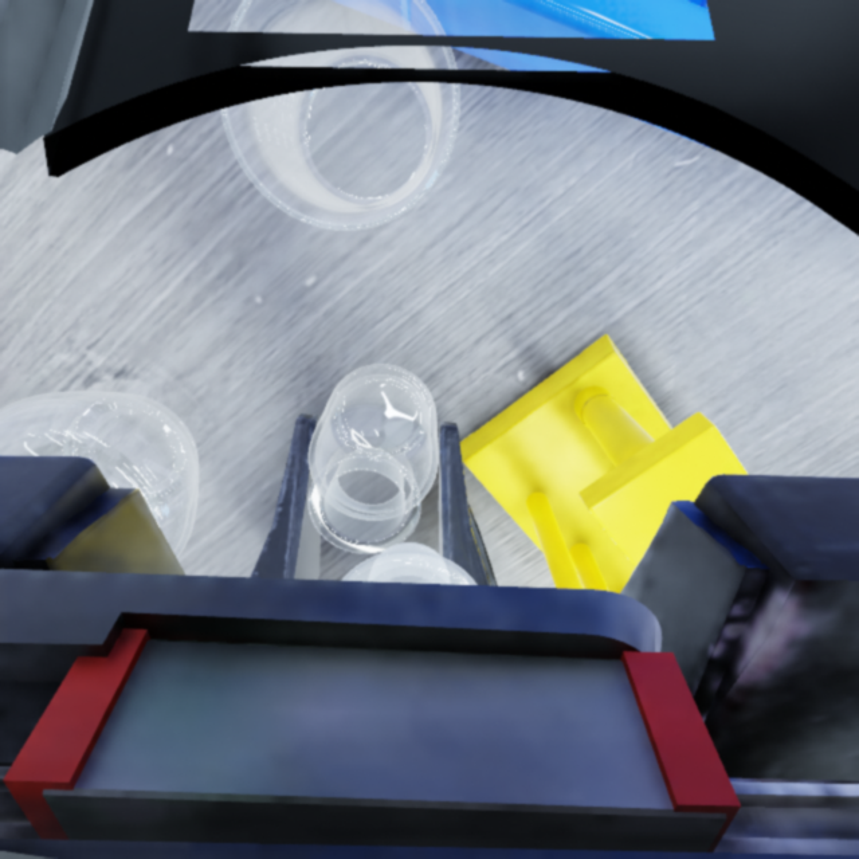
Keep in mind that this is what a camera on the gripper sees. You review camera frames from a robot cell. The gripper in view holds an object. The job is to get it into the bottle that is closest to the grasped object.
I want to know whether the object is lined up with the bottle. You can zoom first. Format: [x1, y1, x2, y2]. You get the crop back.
[240, 400, 560, 720]
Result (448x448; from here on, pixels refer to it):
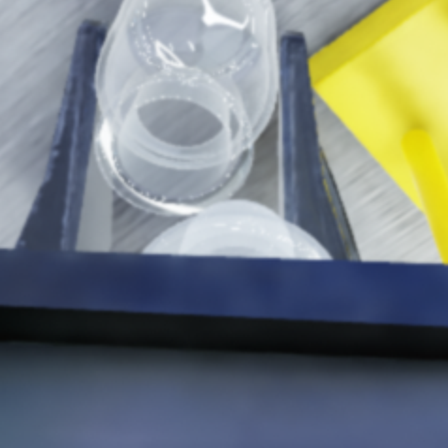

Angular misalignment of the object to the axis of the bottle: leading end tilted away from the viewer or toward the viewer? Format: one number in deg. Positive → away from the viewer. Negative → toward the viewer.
5

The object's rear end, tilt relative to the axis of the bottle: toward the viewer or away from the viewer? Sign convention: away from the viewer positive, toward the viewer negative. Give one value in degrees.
-5

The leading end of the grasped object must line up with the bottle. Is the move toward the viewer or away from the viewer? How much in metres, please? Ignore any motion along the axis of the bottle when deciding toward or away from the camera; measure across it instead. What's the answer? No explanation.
0.0111 m toward

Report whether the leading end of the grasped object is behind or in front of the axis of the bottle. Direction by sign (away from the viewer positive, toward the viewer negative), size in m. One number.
0.0111

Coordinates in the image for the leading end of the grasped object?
(237, 248)

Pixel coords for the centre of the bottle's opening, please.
(173, 151)

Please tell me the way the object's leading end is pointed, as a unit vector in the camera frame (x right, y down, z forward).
[-0.02, -0.30, 0.95]

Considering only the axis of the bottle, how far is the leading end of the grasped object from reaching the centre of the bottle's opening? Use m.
0.0157 m

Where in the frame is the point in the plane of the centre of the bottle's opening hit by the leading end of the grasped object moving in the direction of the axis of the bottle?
(239, 203)
